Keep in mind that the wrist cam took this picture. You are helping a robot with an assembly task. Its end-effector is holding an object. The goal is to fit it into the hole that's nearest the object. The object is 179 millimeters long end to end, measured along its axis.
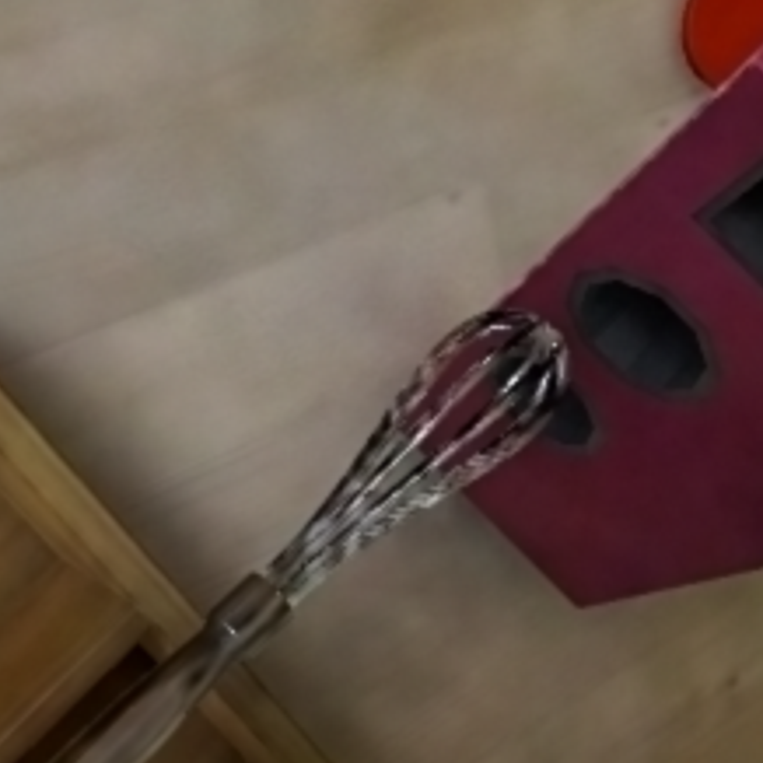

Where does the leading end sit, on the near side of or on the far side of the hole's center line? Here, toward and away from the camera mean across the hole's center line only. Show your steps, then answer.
Leading end at [547, 330], hole at [640, 336]
Gap along the axis ≈ 11.7 mm
Pushed straight in, it lands at [598, 278]
Its miss has a component of 15.6 px to the near side
Scale that way ≈ 3.76 px/mm
Offset = 15.6 / 3.76 = 4.1 mm
Final answer: near side
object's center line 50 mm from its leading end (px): [301, 568]
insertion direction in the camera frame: [0.69, -0.68, 0.26]
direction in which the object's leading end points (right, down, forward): [0.71, -0.66, 0.24]
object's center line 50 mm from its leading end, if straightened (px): [309, 574]
